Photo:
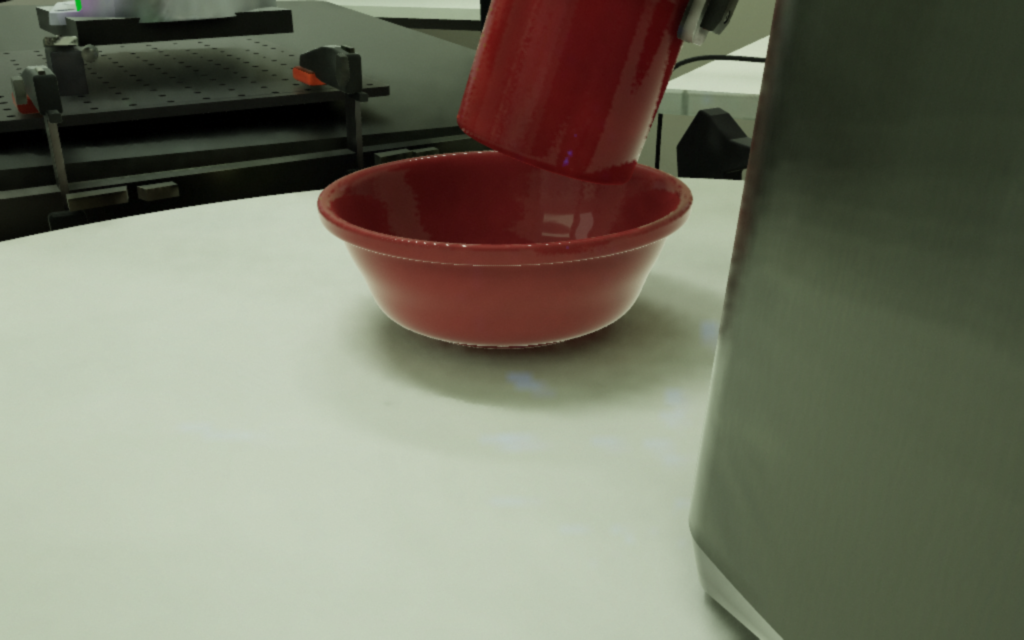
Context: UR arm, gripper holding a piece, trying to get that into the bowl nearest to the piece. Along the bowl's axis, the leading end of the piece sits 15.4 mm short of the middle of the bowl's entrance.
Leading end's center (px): (541, 153)
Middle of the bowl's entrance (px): (504, 189)
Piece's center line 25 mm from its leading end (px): (560, 98)
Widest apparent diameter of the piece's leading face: 179 px
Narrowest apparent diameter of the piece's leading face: 28 px
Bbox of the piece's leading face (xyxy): [456, 122, 625, 187]
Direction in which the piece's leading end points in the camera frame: [-0.32, 0.89, 0.33]
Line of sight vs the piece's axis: 81 degrees
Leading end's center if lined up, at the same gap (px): (504, 154)
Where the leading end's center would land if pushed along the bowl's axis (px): (541, 188)
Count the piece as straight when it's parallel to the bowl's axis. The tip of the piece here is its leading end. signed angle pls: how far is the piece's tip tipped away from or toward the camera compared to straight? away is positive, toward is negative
-3°
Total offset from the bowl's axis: 16 mm
